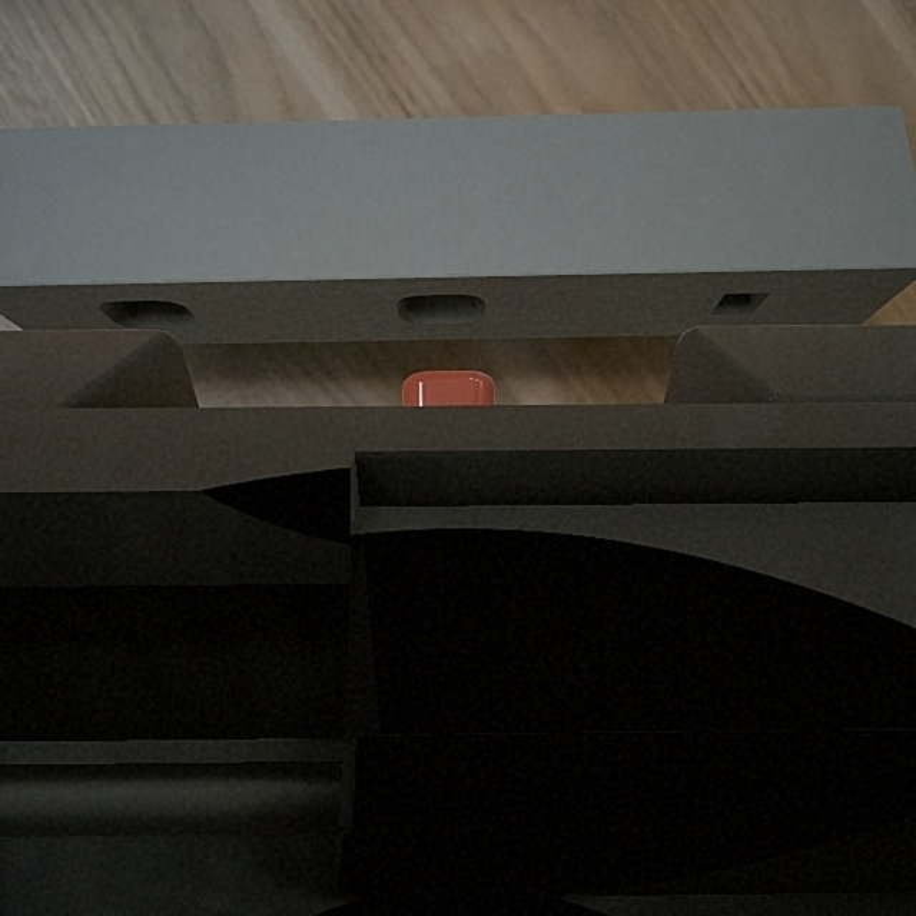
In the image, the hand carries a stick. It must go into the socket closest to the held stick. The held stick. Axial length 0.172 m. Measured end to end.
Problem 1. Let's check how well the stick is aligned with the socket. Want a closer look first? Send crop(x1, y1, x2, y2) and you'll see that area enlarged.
crop(320, 190, 560, 430)
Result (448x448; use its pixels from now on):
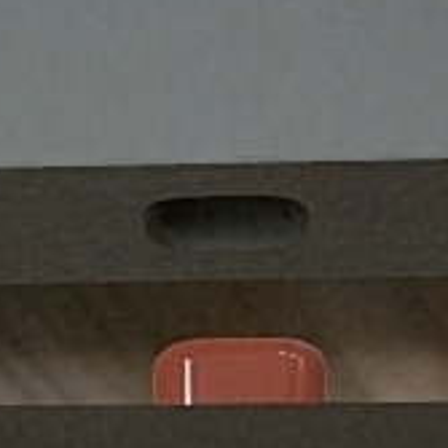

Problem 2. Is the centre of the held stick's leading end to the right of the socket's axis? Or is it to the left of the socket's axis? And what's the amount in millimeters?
right, 1.7 mm

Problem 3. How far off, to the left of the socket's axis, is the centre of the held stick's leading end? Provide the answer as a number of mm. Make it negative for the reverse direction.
-1.7

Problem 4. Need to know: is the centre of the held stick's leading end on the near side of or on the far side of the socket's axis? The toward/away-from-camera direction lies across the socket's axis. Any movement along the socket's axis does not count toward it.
near side

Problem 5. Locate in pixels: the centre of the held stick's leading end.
(240, 346)

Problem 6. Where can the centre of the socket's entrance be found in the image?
(226, 223)

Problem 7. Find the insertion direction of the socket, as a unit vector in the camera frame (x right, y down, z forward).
[-0.01, -0.97, 0.26]

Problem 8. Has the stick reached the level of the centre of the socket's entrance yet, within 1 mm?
no

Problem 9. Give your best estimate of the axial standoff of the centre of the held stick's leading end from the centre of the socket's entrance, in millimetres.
21.8 mm

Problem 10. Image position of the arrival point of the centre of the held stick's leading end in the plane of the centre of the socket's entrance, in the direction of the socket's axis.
(239, 180)

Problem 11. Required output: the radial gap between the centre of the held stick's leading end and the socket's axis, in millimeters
11.3 mm
